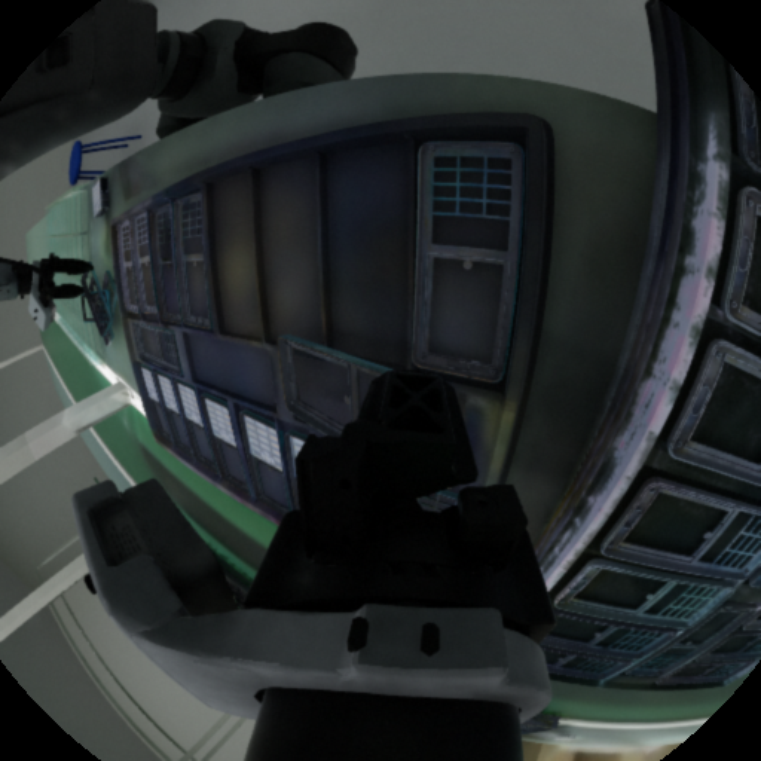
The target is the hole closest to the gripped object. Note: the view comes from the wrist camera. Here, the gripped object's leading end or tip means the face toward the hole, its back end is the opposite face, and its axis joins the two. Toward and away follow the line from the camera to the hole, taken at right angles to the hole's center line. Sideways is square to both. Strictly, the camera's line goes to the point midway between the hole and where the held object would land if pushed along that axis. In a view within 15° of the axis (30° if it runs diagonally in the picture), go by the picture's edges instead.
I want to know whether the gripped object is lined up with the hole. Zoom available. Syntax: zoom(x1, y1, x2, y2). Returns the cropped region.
zoom(200, 250, 630, 680)
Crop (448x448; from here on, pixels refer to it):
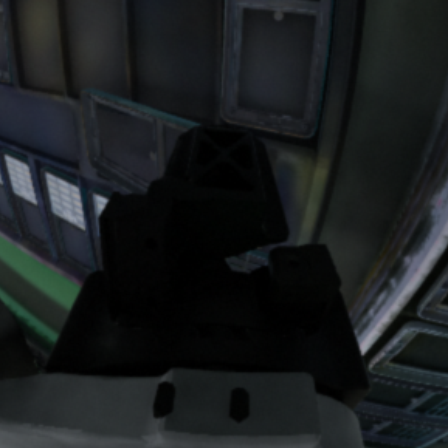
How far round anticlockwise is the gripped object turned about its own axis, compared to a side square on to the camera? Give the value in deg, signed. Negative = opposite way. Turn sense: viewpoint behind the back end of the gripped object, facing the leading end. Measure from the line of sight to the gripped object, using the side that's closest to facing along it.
-34
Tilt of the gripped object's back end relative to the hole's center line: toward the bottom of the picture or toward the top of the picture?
Up
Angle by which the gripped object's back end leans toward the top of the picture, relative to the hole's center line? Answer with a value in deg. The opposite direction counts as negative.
+13
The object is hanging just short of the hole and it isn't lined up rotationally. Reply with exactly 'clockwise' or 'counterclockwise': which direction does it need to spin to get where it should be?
clockwise
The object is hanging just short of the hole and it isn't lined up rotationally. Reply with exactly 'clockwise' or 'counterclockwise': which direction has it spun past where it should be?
counterclockwise
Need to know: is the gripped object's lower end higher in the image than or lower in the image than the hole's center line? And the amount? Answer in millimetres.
Higher, 9.1 mm
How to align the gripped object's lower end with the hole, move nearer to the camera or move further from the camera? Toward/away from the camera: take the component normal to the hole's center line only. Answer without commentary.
Further
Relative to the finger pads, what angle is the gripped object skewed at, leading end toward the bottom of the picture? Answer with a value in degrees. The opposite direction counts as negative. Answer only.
-4
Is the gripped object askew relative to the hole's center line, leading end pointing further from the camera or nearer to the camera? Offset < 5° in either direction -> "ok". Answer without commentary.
Nearer
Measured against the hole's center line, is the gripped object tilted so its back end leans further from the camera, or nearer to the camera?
Further
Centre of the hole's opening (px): (170, 166)
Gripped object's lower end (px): (157, 156)
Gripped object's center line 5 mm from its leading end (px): (150, 160)
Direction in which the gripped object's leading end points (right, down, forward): [0.70, -0.30, 0.65]
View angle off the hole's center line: 41°
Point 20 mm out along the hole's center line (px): (154, 180)
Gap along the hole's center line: 37.1 mm
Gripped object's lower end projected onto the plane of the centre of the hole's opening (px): (188, 131)
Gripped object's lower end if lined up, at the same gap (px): (139, 193)
